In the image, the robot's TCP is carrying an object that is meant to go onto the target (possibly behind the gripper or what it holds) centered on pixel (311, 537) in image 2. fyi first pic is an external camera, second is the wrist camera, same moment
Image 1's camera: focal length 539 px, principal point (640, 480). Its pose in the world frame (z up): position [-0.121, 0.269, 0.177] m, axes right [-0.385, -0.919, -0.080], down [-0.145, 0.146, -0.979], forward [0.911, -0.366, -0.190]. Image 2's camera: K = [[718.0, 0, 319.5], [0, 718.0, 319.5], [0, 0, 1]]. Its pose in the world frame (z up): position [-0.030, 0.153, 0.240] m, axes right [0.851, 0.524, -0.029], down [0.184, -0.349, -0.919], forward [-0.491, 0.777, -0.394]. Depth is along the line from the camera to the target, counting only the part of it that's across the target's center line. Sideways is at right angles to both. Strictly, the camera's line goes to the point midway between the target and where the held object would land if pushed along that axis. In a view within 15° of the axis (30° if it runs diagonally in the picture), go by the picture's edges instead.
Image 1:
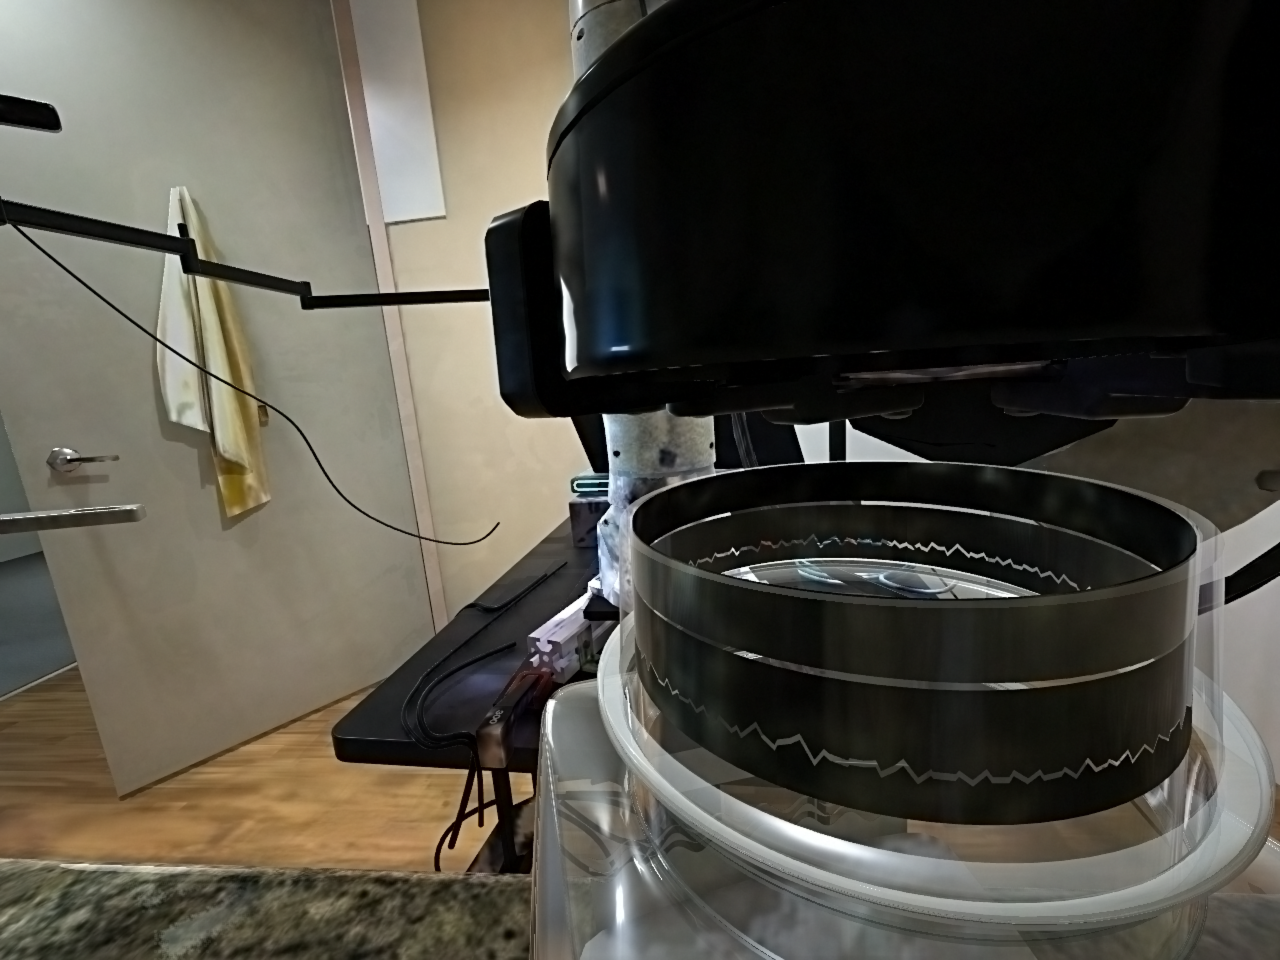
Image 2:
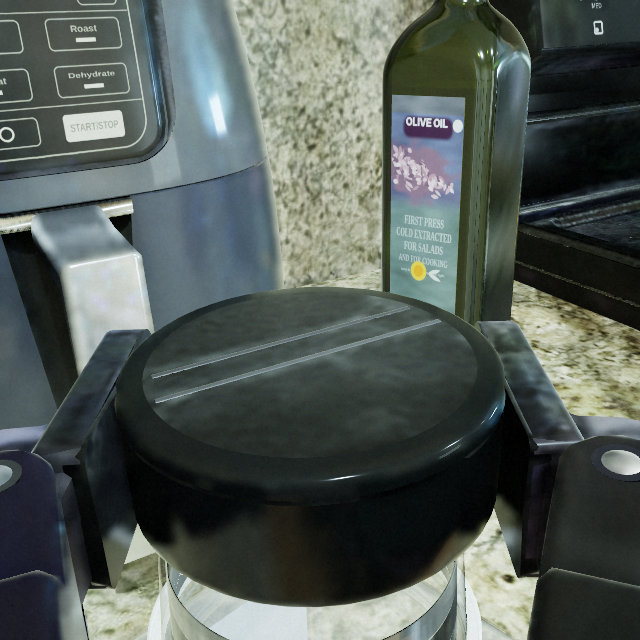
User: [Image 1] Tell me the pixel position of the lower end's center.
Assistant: (852, 367)
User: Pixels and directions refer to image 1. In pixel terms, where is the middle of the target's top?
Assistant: (863, 502)
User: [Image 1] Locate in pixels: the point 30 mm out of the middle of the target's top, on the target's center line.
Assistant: (863, 171)
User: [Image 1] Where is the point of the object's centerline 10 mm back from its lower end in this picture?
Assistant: (853, 257)
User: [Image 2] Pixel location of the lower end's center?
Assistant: (314, 468)
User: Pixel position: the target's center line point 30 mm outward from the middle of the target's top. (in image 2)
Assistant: (304, 371)
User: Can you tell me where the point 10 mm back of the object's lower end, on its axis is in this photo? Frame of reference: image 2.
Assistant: (312, 414)
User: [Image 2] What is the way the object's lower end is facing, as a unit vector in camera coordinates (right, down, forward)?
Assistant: [0.03, 0.90, 0.44]
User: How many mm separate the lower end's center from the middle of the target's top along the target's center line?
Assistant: 13.1 mm
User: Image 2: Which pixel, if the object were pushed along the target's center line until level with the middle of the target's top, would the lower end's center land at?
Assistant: (317, 536)
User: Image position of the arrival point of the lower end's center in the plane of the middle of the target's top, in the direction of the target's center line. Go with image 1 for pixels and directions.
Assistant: (852, 502)
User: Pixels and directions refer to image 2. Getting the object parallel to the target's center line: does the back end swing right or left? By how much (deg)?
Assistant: 0°
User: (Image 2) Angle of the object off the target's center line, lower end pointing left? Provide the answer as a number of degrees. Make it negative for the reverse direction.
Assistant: 0
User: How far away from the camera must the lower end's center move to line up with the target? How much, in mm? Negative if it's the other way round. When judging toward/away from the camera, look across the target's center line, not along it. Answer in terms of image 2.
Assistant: -0.1
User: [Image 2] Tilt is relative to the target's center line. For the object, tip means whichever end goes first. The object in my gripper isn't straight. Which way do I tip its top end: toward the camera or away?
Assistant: Away from the camera.
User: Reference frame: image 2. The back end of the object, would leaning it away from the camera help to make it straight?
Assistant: Yes
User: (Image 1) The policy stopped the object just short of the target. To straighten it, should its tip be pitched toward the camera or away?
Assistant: Its tip should be pitched away from the camera.
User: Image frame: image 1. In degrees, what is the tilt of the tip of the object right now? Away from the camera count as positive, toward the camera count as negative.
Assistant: -2°
